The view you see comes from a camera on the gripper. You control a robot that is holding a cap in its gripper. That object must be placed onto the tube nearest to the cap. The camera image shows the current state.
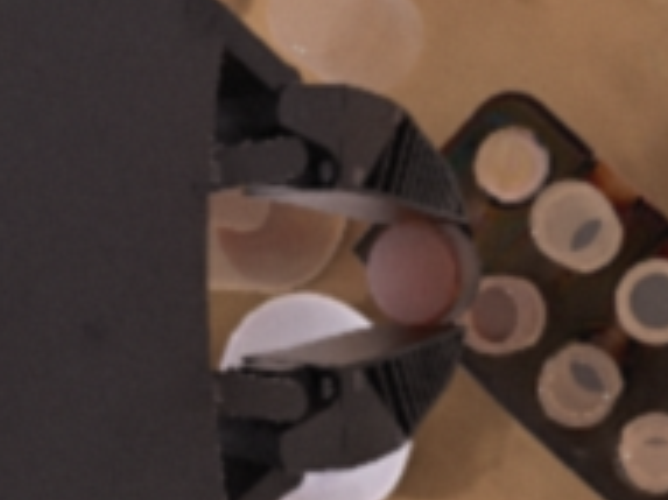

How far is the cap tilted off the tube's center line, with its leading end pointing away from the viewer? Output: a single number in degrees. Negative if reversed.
-5
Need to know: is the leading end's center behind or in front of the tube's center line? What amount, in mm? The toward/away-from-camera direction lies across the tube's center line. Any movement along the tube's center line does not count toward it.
Behind, 7.3 mm
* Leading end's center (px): (433, 272)
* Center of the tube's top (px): (488, 315)
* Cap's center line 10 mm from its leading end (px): (419, 273)
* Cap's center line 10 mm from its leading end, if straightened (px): (421, 270)
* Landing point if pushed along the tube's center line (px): (469, 276)
